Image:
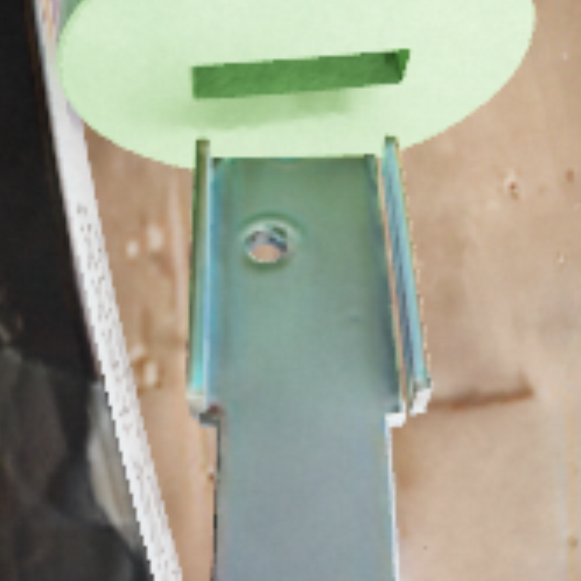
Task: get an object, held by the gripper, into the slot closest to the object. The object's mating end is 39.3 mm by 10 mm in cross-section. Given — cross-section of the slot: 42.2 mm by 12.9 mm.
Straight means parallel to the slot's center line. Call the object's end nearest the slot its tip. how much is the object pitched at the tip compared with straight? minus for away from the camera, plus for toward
-14°
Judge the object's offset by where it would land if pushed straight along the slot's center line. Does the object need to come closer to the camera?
Yes.
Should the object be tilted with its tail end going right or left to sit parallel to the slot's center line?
right
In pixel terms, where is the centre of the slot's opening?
[299, 75]
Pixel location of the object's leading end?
[295, 150]
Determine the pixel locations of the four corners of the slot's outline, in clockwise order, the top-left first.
[187, 65], [411, 48], [402, 83], [192, 100]
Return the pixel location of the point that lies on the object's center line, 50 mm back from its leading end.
[304, 382]
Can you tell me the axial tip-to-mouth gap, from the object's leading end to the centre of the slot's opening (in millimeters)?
10 mm
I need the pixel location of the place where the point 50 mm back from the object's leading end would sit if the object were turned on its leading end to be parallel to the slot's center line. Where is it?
[324, 399]
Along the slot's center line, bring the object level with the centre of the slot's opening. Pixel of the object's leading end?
[290, 106]
